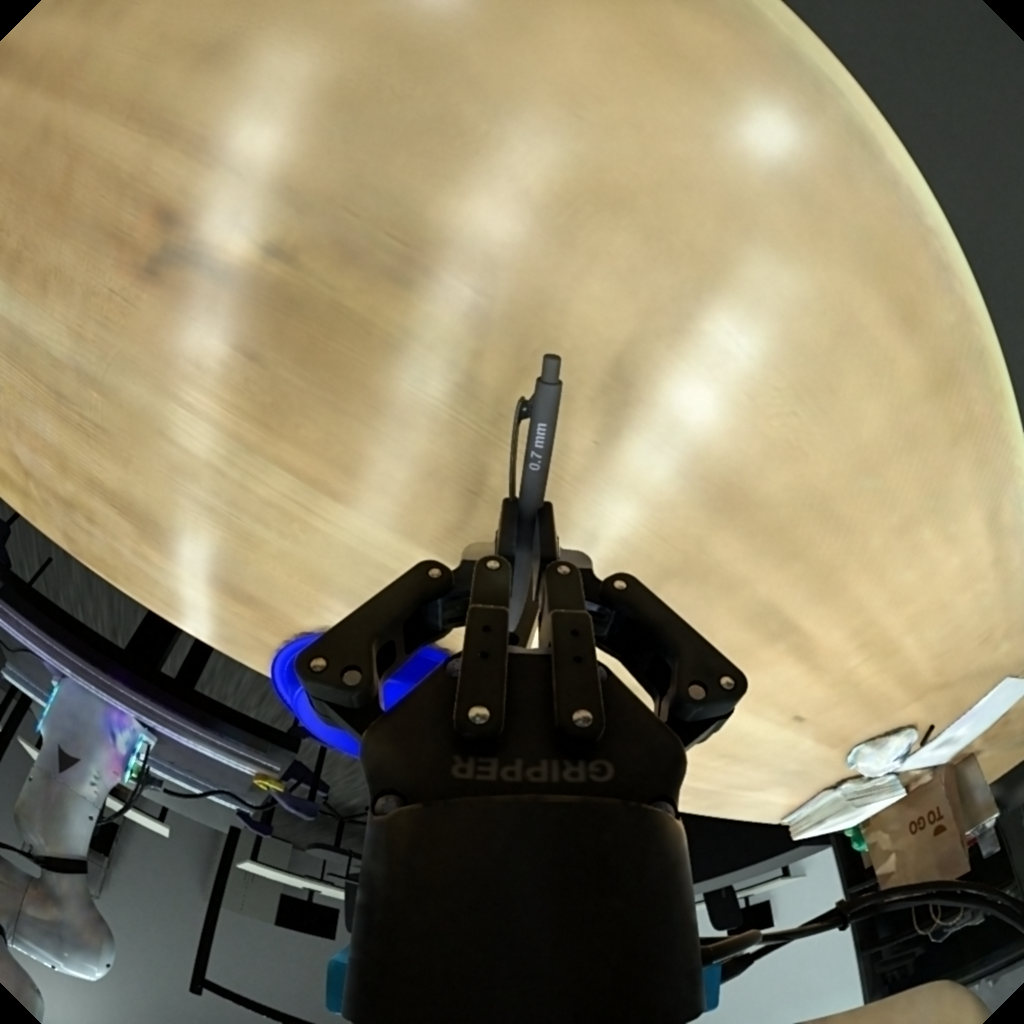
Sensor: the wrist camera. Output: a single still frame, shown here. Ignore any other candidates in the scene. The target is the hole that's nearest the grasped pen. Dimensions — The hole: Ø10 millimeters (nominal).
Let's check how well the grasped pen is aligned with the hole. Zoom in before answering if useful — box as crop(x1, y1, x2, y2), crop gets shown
crop(450, 600, 550, 700)
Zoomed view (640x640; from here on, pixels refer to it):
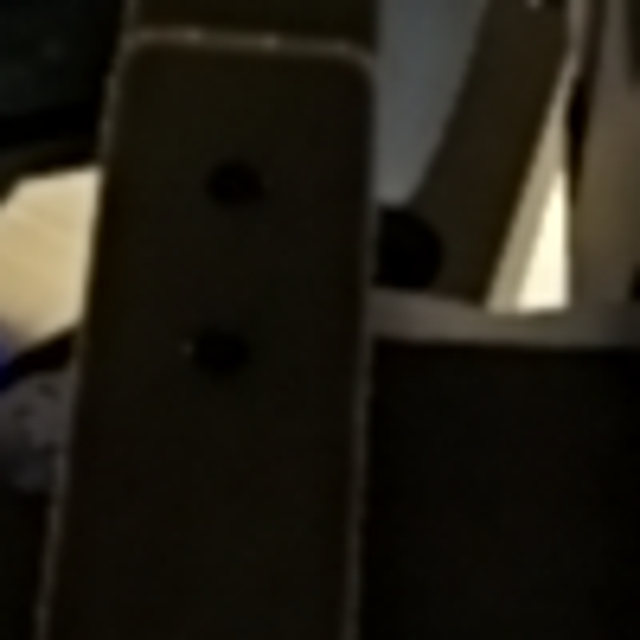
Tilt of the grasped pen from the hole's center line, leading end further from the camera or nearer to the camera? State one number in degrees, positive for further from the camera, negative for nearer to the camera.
-0.4
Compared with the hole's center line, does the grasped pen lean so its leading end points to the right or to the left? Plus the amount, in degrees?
left, 0.1°
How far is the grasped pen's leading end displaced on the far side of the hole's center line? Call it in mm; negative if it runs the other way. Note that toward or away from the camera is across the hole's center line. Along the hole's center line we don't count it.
0.6
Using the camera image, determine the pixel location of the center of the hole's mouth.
(382, 252)
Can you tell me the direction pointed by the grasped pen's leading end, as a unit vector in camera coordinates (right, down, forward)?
[-0.09, 0.81, 0.58]
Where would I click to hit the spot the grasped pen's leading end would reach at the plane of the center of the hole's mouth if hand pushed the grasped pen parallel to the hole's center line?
(379, 246)
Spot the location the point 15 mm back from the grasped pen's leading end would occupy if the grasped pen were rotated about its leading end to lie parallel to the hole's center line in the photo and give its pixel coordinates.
(406, 58)
